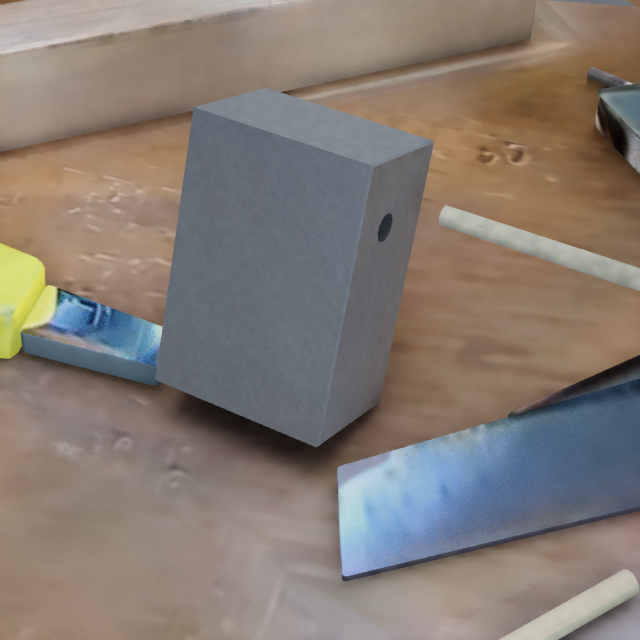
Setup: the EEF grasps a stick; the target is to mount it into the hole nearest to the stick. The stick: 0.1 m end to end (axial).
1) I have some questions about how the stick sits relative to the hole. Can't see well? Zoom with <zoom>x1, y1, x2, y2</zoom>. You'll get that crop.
<zoom>310, 110, 530, 330</zoom>
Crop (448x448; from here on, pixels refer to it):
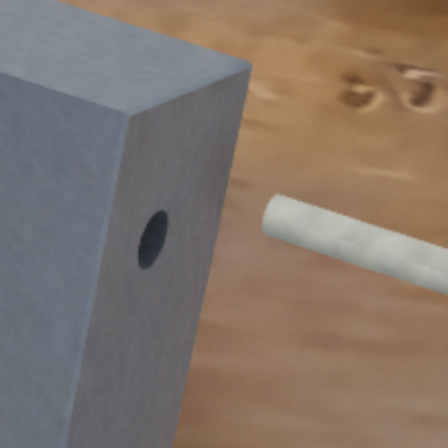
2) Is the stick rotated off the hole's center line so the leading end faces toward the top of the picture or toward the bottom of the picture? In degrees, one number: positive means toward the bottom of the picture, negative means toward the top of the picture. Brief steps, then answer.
Leading end at (271, 214)
20 mm back along its center line: (433, 267)
If it were straight, that would be at (433, 268)
The difference has a component of 1.1 px toward the top of the picture
At about 9.07 px/mm, that's 1.1 / 9.07 = 0.1 mm
Its back end leans asin(0.1 / 20) = 0° that way
Answer: 0
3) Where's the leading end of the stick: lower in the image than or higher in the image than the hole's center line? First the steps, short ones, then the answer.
Leading end at (271, 214), hole at (153, 239)
Gap along the axis ≈ 12.8 mm
Pushed straight in, it lands at (171, 180)
Its miss has a component of 61.7 px toward the top of the picture
Scale that way ≈ 8.71 px/mm
Offset = 61.7 / 8.71 = 7.1 mm
Answer: Higher
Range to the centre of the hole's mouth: 34.4 cm
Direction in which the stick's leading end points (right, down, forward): [-0.86, -0.32, 0.39]
